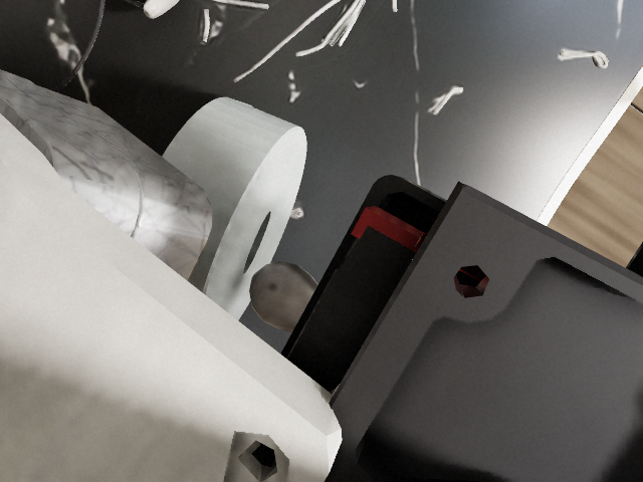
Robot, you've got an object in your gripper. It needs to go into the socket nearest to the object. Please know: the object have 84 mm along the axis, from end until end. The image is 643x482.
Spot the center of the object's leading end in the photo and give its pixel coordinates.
[254, 276]
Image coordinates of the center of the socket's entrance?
[257, 242]
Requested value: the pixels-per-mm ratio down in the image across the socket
3.7
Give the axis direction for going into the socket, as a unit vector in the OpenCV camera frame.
[-0.91, -0.39, 0.10]
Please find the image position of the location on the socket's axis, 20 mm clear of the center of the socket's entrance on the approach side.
[323, 271]
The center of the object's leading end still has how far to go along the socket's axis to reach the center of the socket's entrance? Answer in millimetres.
3.4 mm
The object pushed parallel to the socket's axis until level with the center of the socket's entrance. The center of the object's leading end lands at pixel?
[243, 271]
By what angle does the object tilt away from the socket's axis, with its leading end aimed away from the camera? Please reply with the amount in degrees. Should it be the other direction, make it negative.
12
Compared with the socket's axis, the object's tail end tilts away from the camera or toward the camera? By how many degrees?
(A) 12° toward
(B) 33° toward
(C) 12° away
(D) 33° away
A
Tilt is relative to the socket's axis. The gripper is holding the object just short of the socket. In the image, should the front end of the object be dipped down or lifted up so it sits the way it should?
down
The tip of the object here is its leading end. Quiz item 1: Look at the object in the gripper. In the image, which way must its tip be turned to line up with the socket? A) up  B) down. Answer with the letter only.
B
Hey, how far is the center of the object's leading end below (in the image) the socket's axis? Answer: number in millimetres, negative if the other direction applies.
8.6
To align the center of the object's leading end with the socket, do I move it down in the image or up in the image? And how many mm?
8.6 mm up
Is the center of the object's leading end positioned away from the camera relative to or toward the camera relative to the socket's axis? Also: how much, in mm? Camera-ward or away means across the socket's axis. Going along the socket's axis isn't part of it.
0.9 mm toward
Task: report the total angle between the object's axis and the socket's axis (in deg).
15
